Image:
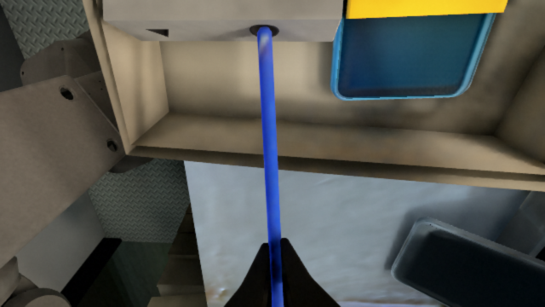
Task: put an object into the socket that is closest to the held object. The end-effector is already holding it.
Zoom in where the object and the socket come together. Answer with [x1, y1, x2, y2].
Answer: [200, 0, 330, 130]
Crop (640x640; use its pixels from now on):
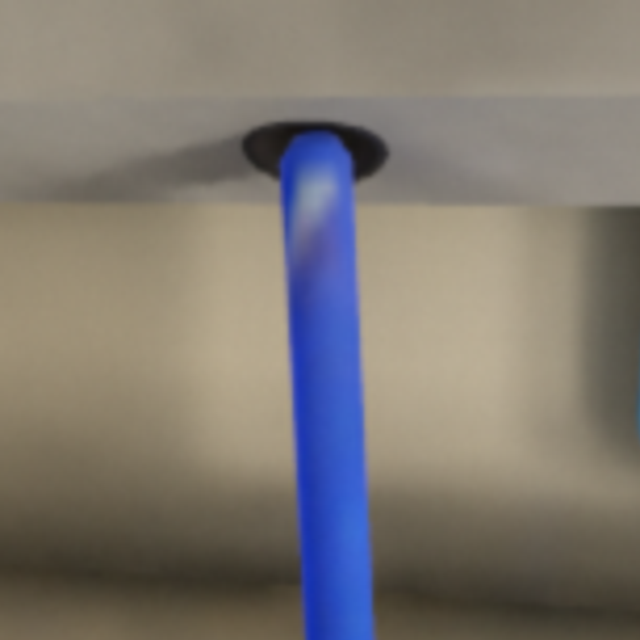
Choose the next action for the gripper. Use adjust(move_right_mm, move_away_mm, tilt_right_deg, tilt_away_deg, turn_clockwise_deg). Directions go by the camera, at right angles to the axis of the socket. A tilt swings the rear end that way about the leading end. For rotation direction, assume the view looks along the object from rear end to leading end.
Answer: adjust(0.3, 4.2, -5, -1, 0)
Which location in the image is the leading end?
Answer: x=314, y=138
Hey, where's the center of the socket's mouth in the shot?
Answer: x=317, y=157
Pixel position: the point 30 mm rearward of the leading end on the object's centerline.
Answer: x=334, y=524
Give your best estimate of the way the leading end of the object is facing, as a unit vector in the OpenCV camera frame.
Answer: [-0.05, -0.99, -0.14]
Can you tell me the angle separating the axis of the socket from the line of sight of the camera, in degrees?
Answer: 70°
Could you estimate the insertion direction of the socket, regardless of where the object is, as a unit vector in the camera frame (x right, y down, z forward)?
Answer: [0.04, -0.99, -0.11]
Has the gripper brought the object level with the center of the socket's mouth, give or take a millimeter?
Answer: yes
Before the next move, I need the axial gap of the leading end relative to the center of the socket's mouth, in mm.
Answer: 0.1 mm
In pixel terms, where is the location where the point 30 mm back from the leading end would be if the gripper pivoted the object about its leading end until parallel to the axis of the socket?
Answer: x=300, y=523
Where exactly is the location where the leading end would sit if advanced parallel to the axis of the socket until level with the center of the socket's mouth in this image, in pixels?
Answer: x=314, y=136
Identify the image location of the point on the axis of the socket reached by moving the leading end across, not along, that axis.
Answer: x=317, y=159
